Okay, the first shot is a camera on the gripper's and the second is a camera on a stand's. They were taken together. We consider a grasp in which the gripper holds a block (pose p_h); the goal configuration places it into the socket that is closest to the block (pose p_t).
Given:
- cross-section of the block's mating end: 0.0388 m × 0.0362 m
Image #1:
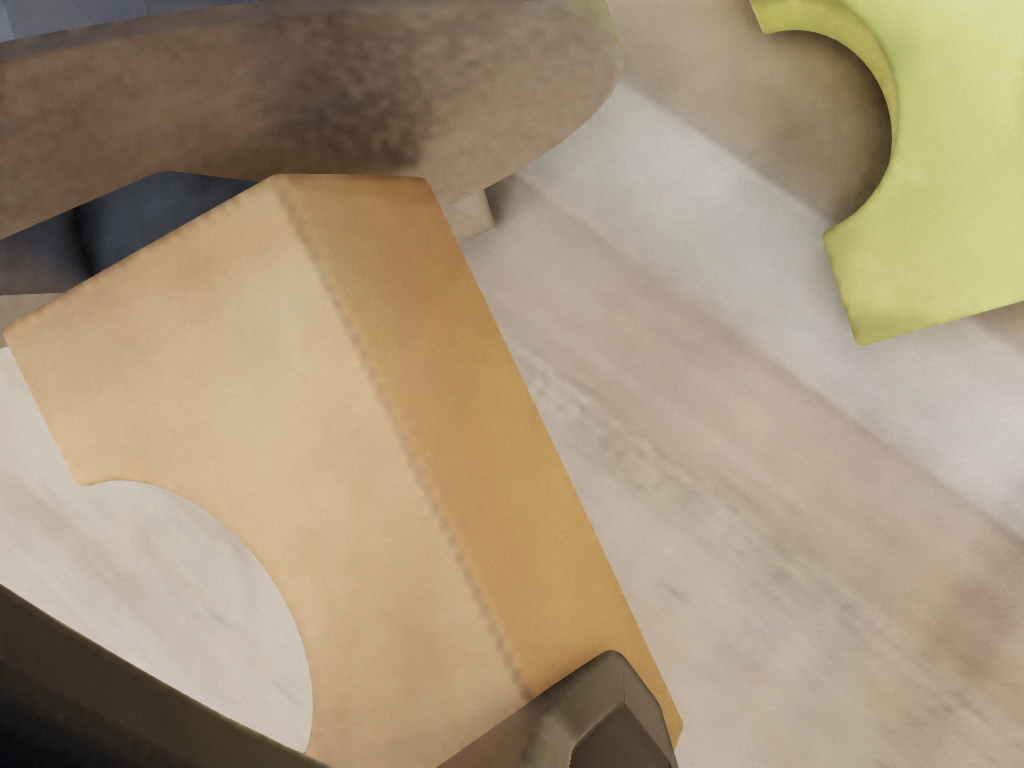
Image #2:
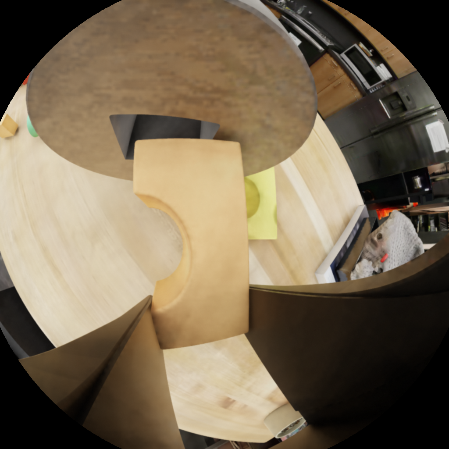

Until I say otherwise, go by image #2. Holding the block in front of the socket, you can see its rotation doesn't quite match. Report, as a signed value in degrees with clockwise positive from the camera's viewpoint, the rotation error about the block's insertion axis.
-2 degrees
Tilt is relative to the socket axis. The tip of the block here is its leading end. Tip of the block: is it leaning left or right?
Left.
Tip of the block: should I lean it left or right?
Right.
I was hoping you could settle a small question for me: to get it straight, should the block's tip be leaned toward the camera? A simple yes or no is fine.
No
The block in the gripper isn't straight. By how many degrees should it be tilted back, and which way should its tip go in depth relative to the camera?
5°, tip away from the camera
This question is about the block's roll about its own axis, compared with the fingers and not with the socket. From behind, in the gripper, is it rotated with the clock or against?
against
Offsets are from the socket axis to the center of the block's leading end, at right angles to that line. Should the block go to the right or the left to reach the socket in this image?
The left
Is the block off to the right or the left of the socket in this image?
The right
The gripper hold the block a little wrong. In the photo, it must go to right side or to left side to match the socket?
Left side
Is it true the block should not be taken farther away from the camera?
Yes
